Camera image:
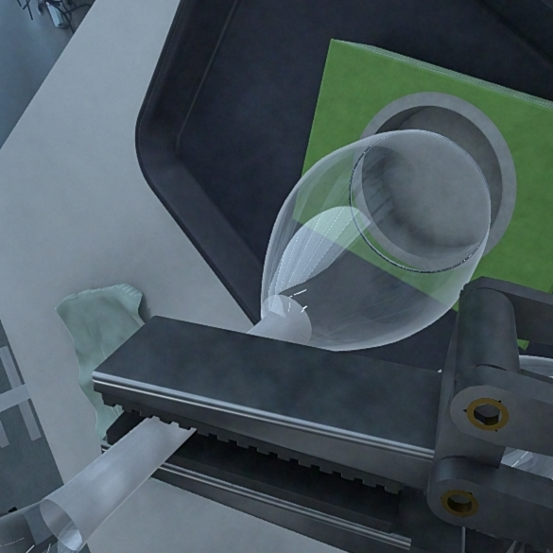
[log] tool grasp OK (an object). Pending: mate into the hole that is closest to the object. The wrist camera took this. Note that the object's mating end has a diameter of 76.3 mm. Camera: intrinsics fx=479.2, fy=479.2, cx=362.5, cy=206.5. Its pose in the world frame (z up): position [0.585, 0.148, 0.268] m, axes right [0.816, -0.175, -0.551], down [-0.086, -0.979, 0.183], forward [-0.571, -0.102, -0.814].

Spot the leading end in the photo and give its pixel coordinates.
(416, 203)
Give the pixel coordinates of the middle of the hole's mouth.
(425, 184)
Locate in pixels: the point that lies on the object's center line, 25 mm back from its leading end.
(396, 221)
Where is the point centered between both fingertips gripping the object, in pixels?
(142, 386)
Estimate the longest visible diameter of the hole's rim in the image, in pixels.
155
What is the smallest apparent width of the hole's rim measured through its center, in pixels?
138
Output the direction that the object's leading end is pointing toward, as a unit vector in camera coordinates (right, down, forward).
[0.43, -0.31, 0.85]
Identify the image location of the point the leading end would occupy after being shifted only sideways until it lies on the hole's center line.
(406, 190)
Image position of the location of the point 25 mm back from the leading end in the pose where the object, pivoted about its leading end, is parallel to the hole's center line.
(389, 214)
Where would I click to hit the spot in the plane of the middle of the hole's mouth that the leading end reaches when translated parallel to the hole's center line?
(434, 196)
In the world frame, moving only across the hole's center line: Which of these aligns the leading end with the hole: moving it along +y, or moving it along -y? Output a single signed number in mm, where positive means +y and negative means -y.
6.9
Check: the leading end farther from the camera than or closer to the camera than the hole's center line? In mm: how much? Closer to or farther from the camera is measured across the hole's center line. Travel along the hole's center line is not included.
2.5 mm closer
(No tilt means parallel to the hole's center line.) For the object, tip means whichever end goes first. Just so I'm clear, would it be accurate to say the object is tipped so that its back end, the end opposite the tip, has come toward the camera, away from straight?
Yes
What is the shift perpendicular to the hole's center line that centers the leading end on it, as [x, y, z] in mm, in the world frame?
[-4.0, 6.9, 0.0]
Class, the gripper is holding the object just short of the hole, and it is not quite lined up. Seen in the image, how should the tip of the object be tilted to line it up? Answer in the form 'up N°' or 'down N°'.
down 9°
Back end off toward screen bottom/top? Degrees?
Toward screen bottom, 9°
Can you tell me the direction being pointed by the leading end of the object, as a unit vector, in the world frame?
[-0.10, 0.14, -0.98]
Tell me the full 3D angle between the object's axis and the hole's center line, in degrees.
10
